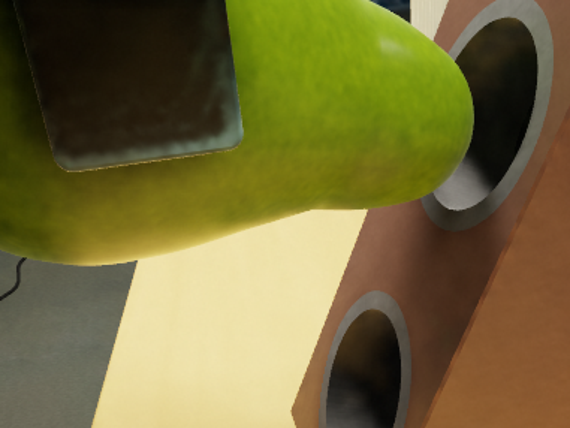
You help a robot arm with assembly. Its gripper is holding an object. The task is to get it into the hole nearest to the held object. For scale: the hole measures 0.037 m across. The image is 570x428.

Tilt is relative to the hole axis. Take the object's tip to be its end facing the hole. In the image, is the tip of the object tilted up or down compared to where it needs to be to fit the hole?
up

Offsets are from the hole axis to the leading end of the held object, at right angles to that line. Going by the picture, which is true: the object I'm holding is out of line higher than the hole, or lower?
lower
